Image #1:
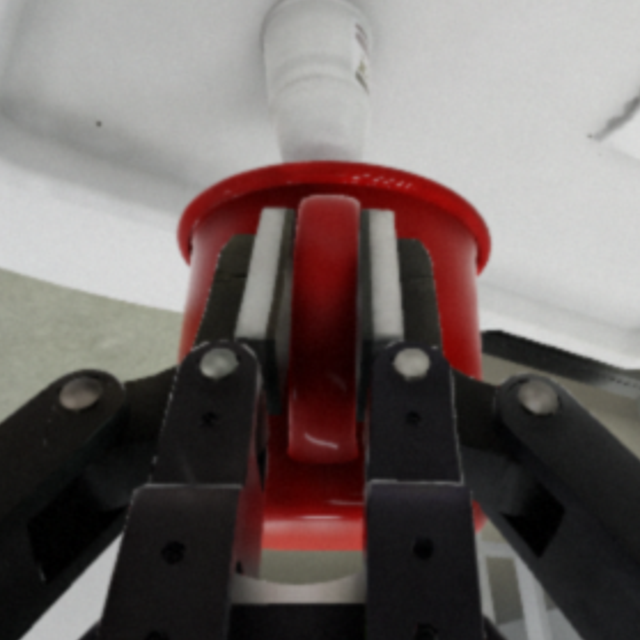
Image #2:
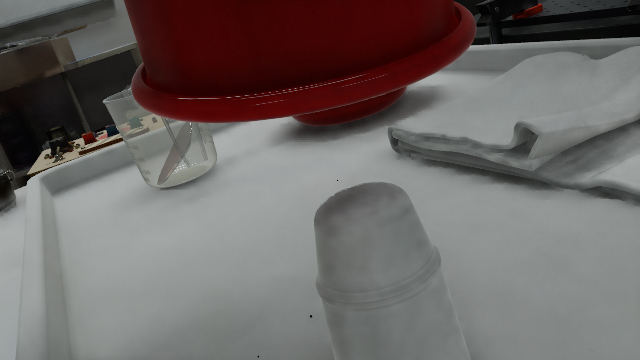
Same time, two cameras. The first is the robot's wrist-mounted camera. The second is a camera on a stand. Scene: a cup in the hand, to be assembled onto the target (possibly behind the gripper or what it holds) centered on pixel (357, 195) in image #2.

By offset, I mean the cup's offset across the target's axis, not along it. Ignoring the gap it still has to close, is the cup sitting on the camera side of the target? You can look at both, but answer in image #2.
No
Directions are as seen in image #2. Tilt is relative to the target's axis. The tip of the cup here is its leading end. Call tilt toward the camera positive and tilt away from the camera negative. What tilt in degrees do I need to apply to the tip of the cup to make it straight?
+9°
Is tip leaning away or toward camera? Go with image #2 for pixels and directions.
away
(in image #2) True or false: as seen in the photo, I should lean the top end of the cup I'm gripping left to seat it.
True
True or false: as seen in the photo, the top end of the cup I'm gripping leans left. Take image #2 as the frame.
False
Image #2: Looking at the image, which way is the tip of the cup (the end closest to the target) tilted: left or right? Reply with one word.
left
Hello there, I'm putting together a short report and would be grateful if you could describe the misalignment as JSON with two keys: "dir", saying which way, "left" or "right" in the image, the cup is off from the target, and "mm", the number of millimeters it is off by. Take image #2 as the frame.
{"dir": "left", "mm": 4}
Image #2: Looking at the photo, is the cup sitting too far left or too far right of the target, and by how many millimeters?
Too far left, 4 mm
